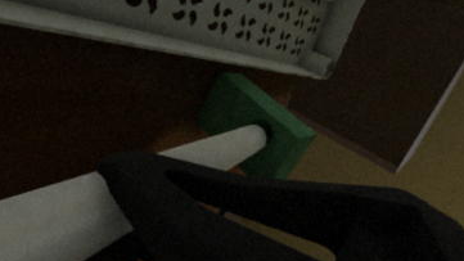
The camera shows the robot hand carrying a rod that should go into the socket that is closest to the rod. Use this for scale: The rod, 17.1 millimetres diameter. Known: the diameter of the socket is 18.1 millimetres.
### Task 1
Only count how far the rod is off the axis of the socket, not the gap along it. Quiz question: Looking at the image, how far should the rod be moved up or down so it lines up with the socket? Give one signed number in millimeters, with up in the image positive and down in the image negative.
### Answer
+2.6 mm
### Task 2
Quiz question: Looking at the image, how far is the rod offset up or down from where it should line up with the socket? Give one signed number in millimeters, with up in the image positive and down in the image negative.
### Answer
-2.6 mm
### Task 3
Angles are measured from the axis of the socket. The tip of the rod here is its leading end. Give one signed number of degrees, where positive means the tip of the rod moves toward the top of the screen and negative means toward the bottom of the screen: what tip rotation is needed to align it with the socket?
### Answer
-4.2
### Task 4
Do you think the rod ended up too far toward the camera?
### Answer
No
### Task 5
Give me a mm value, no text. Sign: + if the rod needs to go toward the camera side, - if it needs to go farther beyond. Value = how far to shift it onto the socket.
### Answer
2.4
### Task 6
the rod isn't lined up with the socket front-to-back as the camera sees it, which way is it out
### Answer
back, away from the camera
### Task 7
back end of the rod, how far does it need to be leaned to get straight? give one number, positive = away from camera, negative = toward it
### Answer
+16.8°
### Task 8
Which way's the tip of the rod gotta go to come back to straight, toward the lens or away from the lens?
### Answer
Toward
